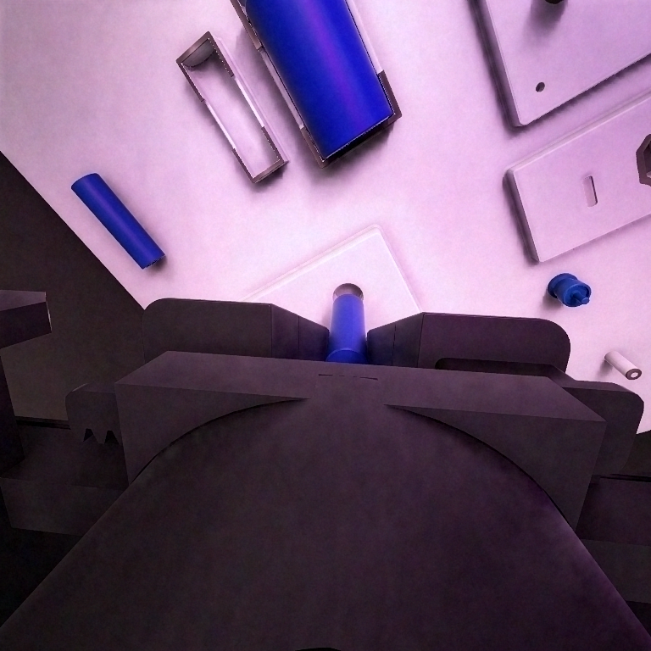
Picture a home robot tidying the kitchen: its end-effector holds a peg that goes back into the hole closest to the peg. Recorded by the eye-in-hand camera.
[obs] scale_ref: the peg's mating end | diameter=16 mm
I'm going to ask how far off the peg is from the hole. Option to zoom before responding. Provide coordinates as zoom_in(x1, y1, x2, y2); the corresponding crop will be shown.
zoom_in(260, 250, 410, 400)
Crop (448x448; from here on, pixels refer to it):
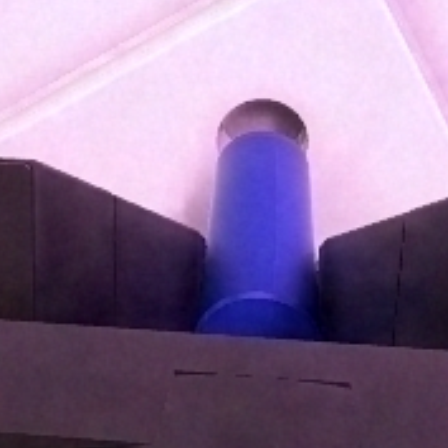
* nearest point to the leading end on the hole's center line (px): (260, 183)
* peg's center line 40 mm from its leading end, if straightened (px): (258, 303)
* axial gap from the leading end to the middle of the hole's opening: 17 mm
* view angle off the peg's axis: 26°
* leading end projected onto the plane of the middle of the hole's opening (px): (263, 132)
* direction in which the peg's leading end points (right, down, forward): [0.07, -0.49, 0.87]
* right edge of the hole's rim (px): (308, 143)
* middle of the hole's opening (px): (262, 142)
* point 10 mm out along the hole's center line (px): (261, 165)
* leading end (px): (262, 172)
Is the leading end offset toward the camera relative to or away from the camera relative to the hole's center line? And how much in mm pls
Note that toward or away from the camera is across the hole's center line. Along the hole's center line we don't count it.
toward, 2 mm
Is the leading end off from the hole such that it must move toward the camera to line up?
no
